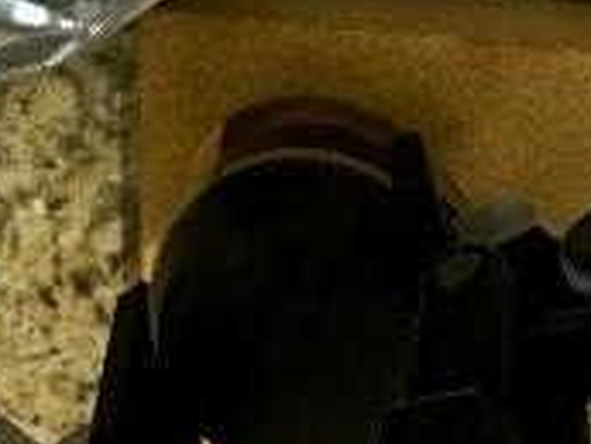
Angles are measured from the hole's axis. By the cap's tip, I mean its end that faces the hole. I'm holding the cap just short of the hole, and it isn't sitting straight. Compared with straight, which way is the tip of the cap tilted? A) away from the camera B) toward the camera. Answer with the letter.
A
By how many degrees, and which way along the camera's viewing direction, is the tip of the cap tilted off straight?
6.8° away from the camera
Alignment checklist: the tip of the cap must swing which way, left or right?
right
